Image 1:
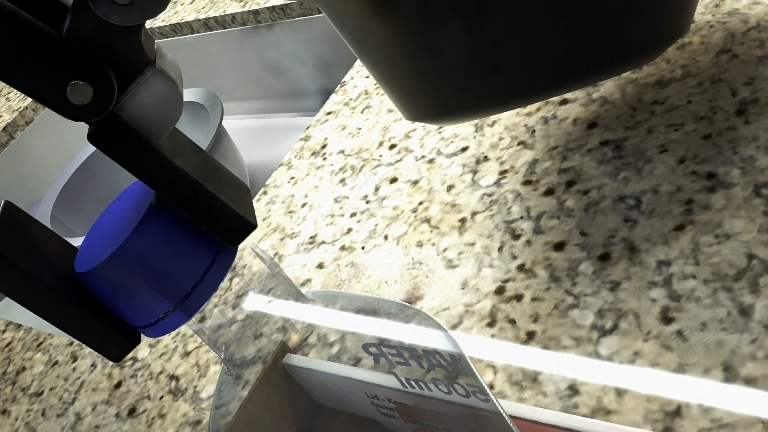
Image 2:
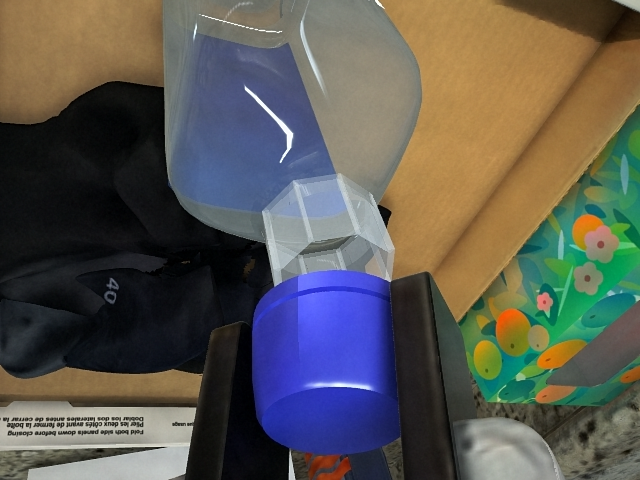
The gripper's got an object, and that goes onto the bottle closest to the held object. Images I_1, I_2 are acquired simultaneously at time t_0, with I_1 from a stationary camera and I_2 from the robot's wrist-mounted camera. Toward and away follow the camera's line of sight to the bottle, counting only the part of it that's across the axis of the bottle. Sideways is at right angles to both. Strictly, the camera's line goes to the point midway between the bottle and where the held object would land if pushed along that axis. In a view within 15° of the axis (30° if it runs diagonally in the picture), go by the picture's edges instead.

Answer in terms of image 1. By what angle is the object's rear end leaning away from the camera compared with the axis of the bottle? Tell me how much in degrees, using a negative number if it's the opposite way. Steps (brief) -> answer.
If it were straight, the object would be seen about 59° from end-on
It's seen about 67° from end-on
Its rear end leans 67 - 59 = 8° away from the camera, so its leading end points toward the camera
Answer: 8

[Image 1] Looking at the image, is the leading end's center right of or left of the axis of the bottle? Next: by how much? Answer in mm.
Left, 4.1 mm

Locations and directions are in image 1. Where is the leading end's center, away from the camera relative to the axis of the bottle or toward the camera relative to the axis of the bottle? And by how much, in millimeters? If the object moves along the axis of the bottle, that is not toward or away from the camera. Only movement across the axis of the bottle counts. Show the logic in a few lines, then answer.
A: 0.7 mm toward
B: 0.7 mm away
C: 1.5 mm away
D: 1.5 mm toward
Image 1: leading end at x=192, y=278, bottle at x=223, y=284
Image 2: leading end at x=334, y=319, bottle at x=334, y=275
Let g be the gap along the axis, d the offset away from image 1's camera, and s the offset to the right in image 1
s ≈ -4.1 mm
In image 1 it looks 5.5 mm out along the axis: 0.84 g + 0.54 d + 0.01 s = 5.5
In image 2 it looks 8.1 mm out along the axis: 0.77 g - 0.54 d - 0.35 s = 8.1
Solving: g = 7.6 mm, d = -1.5 mm
Answer: D

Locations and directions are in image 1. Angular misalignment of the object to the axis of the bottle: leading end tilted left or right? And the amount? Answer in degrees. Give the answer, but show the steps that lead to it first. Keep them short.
Leading end at x=192, y=278
20 mm back along its center line: x=121, y=226
If it were straight, that would be at x=135, y=218
The difference has a component of 15.4 px left
At about 4.92 px/mm, that's 15.4 / 4.92 = 3.1 mm
Its rear end leans asin(3.1 / 20) = 9° that way, so its leading end points right
Answer: Right, 9°

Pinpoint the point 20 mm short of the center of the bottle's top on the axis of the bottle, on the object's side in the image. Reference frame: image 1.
x=170, y=227

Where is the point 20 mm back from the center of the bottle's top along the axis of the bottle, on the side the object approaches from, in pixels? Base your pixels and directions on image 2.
x=359, y=359

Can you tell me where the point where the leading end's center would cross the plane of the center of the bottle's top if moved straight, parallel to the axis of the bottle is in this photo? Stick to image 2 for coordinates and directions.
x=326, y=289

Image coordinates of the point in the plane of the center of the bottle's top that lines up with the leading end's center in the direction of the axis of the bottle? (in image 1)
x=212, y=299
